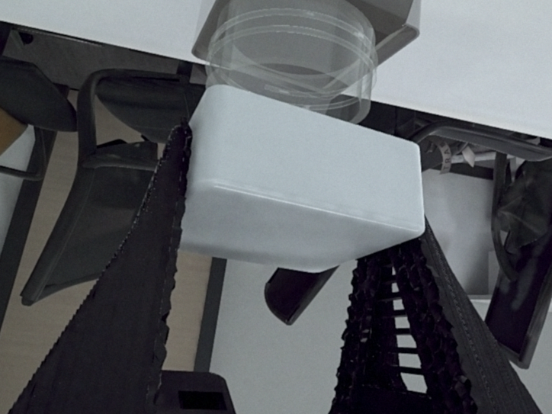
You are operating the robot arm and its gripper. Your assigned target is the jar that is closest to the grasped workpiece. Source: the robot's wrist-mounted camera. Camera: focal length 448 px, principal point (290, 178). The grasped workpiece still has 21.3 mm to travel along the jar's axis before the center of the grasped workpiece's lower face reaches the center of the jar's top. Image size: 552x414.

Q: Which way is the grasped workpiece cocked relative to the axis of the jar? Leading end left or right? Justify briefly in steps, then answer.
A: Leading end at (280, 162)
20 mm back along its center line: (275, 226)
If it were straight, that would be at (271, 228)
The difference has a component of 4.1 px right
At about 3.53 px/mm, that's 4.1 / 3.53 = 1.2 mm
Its tail end leans asin(1.2 / 20) = 3° that way, so its leading end points left
So: Left
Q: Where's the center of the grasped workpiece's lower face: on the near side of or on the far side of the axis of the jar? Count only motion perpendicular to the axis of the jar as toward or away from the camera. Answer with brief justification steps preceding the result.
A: Leading end at (280, 162), jar at (287, 102)
Gap along the axis ≈ 21.3 mm
Pushed straight on, it lands at (288, 97)
Its miss has a component of 4.6 px to the near side
Scale that way ≈ 1.4 px/mm
Offset = 4.6 / 1.4 = 3.3 mm
So: Near side
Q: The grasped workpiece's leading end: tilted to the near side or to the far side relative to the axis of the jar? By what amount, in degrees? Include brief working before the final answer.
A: If it were straight, the grasped workpiece would be seen about 72° from end-on
It's seen about 64° from end-on
Its tail end leans 72 - 64 = 8° to the near side, so its leading end points to the far side
So: Far side, 8 deg
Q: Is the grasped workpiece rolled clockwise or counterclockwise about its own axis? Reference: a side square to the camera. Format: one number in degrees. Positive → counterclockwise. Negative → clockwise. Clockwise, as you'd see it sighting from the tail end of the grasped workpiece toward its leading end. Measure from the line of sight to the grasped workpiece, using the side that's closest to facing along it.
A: -22
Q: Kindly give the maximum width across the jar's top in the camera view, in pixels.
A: 164 px
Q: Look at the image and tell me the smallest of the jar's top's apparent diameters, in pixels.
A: 73 px
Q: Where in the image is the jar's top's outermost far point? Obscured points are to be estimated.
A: (283, 132)
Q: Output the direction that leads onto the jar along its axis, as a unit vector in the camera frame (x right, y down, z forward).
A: [0.12, -0.95, 0.28]
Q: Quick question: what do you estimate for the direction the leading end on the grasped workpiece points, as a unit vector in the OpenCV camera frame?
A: [0.05, -0.91, 0.41]
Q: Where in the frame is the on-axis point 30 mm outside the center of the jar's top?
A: (275, 192)
